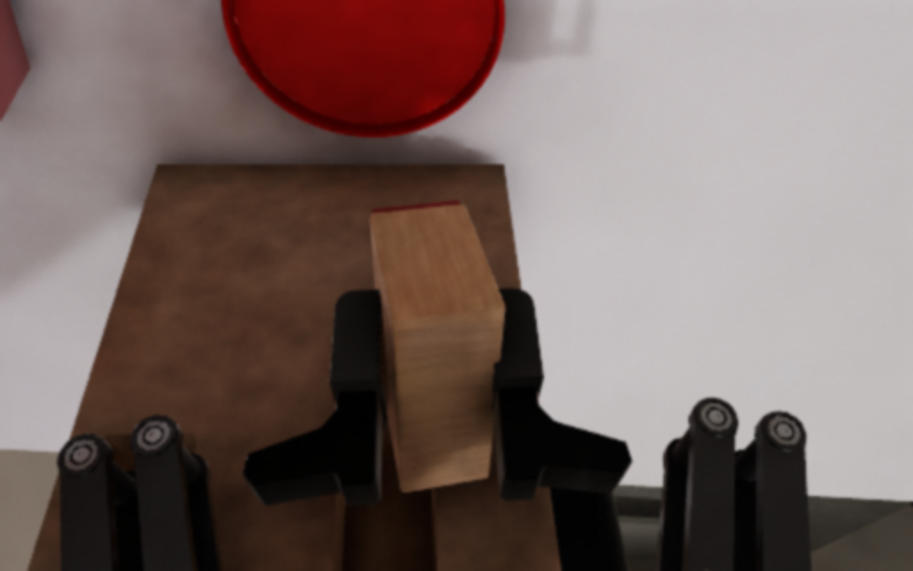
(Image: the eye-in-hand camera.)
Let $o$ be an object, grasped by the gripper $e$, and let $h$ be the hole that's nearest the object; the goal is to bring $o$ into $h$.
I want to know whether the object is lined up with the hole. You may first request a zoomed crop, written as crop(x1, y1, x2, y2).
crop(190, 141, 620, 571)
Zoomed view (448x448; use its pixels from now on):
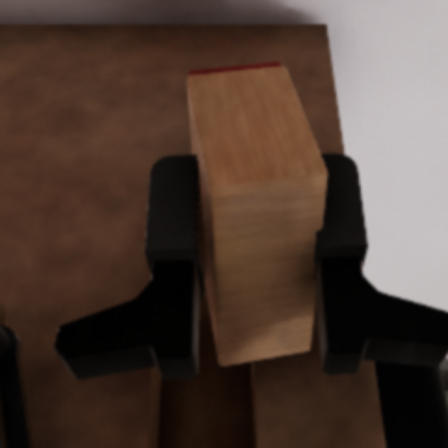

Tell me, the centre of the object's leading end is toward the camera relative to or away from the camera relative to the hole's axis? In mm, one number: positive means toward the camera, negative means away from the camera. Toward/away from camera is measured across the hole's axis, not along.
-12

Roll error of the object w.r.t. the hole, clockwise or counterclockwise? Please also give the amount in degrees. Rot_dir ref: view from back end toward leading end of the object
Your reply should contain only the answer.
Counterclockwise, 8.9°

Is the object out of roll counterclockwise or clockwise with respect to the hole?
Counterclockwise

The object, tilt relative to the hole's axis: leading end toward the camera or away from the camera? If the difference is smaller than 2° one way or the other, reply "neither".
Toward

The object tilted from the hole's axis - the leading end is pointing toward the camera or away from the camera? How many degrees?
Toward, 10.8°

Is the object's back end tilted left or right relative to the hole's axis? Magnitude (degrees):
Left, 0.6°

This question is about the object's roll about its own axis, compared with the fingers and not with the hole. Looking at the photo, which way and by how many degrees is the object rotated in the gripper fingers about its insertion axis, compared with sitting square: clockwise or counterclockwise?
counterclockwise, 9.4°

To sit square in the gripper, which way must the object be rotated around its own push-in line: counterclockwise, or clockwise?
It must be rotated clockwise, by 9.4 degrees.

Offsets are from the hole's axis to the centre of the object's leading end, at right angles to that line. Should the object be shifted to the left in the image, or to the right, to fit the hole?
It should be shifted to the left.

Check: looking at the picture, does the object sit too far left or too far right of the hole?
Too far right

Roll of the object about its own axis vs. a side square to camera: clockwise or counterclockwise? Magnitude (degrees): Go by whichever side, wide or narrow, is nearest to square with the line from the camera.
Counterclockwise, 10.8°
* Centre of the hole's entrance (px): (203, 374)
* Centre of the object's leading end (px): (250, 295)
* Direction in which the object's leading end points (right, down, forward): [-0.02, 0.75, 0.66]
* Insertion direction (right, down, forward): [-0.05, 0.62, 0.79]

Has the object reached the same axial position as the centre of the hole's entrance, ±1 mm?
No
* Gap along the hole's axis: 9 mm
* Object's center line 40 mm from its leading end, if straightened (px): (255, 174)
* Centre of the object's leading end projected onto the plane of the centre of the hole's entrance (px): (249, 316)
